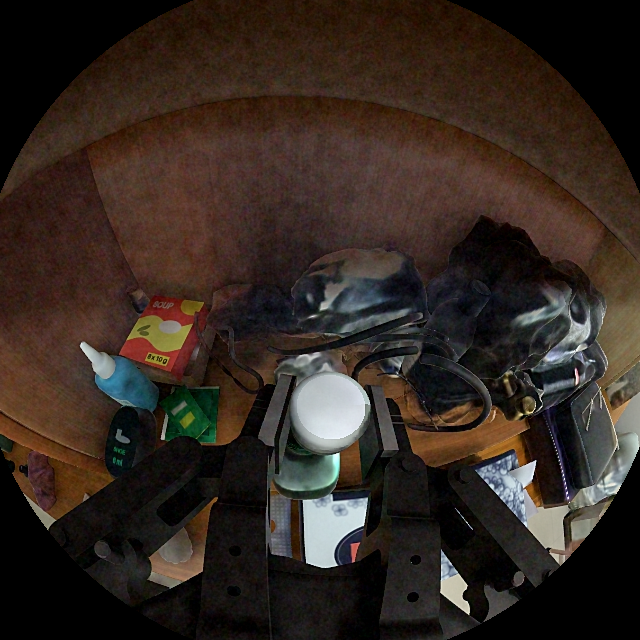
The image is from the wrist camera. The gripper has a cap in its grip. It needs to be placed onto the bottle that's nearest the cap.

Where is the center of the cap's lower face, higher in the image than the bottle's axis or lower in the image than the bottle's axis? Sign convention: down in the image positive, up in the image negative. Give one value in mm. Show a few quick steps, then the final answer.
Bottom at (324, 422), bottle at (304, 426)
Gap along the axis ≈ 8.5 mm
Pushed straight on, it lands at (323, 426)
Its miss has a component of 0.7 px up in the image
Scale that way ≈ 1.96 px/mm
Offset = 0.7 / 1.96 = 0.4 mm
Answer: -0.4

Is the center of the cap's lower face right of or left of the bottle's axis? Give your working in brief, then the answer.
Bottom at (324, 422), bottle at (304, 426)
Gap along the axis ≈ 8.5 mm
Pushed straight on, it lands at (323, 426)
Its miss has a component of 18.8 px right
Scale that way ≈ 2.09 px/mm
Offset = 18.8 / 2.09 = 9.0 mm
Answer: Right

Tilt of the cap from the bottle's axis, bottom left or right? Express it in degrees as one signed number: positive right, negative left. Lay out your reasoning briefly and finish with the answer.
Bottom at (324, 422)
20 mm back along its center line: (330, 409)
If it were straight, that would be at (329, 408)
The difference has a component of 0.7 px right
At about 2.67 px/mm, that's 0.7 / 2.67 = 0.3 mm
Its back end leans asin(0.3 / 20) = 1° that way, so its bottom points left
Answer: -1

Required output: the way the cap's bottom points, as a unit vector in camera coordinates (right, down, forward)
[-0.08, 0.63, 0.77]

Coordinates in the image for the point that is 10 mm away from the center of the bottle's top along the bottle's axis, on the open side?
(304, 421)

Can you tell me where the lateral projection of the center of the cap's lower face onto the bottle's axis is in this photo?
(304, 422)

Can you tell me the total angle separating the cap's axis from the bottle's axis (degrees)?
1 deg
